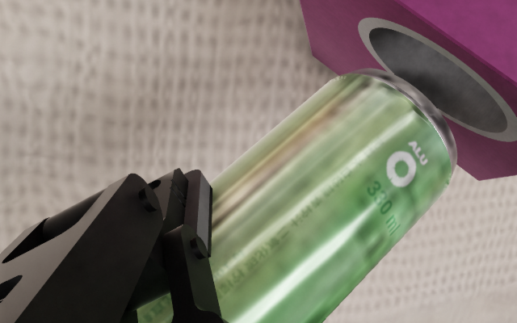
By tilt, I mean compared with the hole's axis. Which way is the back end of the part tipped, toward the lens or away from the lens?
Toward the lens

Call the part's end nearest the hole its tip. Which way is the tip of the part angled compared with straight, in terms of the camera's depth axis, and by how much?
Away from the camera, 23°

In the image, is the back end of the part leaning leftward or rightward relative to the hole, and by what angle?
Leftward, 6°

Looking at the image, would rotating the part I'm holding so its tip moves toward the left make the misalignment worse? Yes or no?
No
